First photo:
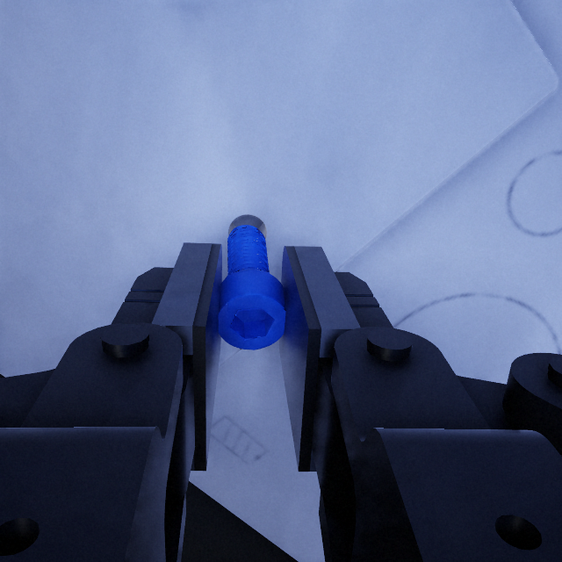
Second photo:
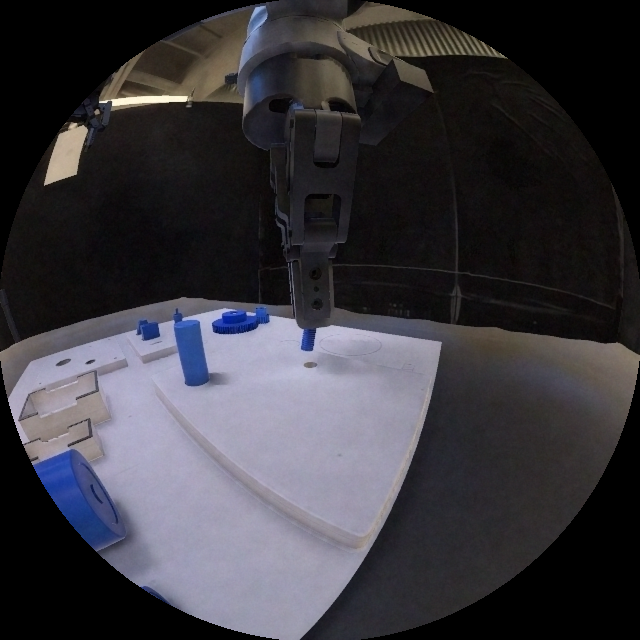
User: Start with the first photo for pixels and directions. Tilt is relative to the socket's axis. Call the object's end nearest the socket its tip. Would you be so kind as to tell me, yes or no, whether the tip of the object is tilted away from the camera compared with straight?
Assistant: No
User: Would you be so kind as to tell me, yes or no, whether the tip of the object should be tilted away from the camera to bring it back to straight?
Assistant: Yes
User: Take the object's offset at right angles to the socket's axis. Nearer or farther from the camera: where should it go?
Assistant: farther
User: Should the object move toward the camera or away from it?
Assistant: away
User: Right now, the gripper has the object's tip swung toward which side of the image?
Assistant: Left
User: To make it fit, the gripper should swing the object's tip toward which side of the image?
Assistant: Right
